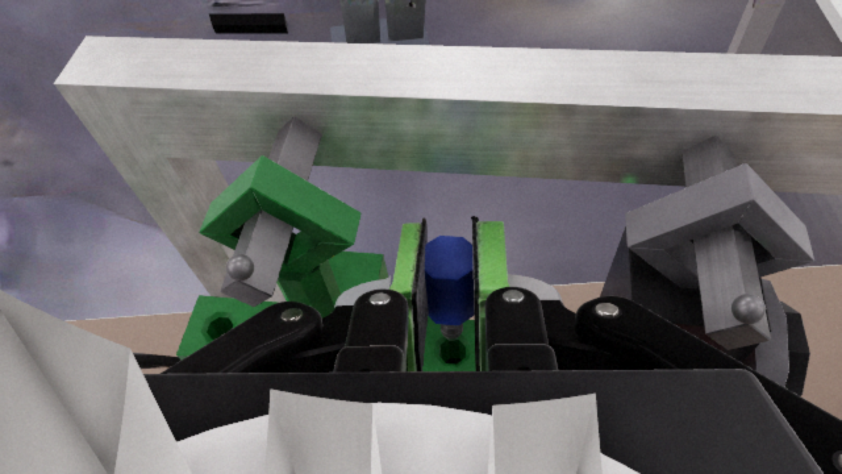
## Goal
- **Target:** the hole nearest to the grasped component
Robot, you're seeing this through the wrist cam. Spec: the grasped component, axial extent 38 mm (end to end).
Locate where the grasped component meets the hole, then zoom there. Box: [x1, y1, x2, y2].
[380, 280, 540, 440]
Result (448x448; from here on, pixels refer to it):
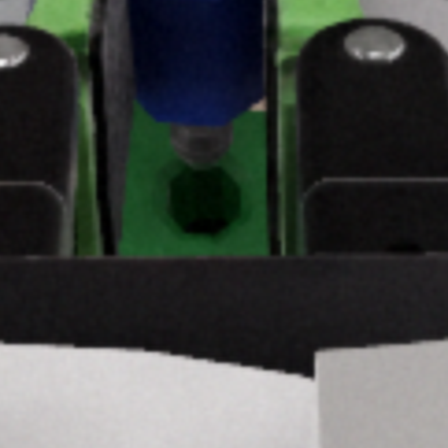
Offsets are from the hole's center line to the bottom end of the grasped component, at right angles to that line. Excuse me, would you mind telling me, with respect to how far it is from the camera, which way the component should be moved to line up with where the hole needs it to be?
Farther from the camera
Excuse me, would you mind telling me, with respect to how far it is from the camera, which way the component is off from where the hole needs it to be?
Too near the camera
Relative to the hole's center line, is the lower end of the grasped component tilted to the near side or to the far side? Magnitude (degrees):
near side, 9 deg
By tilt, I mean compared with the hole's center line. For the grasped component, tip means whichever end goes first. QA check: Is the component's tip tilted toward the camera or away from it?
The tip is tilted 9° toward the camera.
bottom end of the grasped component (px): x=202, y=157
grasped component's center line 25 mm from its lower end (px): x=195, y=17
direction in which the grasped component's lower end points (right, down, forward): [0.06, 0.68, 0.73]
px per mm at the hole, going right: 8.3
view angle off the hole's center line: 24 deg
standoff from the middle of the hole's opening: 16.4 mm
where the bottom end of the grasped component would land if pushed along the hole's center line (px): x=206, y=216
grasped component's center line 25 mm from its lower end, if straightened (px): x=194, y=49
